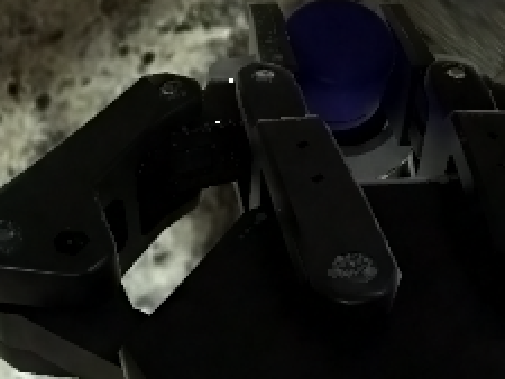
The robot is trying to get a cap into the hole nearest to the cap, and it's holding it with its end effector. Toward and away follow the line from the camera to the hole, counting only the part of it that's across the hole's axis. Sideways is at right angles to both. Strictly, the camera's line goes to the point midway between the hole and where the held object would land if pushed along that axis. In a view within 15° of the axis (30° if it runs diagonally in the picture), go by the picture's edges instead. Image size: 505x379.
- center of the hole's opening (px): (344, 95)
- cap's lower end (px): (328, 84)
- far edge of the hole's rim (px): (360, 49)
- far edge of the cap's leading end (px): (343, 45)
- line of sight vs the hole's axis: 17°
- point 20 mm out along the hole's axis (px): (353, 75)
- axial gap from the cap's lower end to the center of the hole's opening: 17.8 mm
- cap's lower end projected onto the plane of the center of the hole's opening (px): (323, 101)
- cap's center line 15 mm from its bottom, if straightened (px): (333, 66)
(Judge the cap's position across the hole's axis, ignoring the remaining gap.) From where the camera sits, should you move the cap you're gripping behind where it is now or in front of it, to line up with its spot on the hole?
Behind
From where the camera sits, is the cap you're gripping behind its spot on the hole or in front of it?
In front
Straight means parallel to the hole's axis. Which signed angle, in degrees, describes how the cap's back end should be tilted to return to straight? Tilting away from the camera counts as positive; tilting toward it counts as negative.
-19°
